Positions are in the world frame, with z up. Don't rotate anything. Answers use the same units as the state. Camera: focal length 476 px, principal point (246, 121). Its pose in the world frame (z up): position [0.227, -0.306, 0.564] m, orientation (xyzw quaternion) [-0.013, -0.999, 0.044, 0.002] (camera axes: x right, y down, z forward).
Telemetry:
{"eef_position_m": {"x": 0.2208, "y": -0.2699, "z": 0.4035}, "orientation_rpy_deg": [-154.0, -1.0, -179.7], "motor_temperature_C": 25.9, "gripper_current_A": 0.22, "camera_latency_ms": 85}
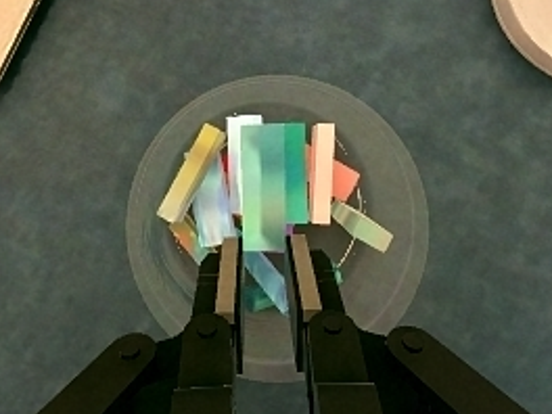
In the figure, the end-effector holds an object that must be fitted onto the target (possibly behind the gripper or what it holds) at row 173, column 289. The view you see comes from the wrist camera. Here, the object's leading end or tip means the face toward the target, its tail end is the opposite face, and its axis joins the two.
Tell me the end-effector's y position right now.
-0.2699
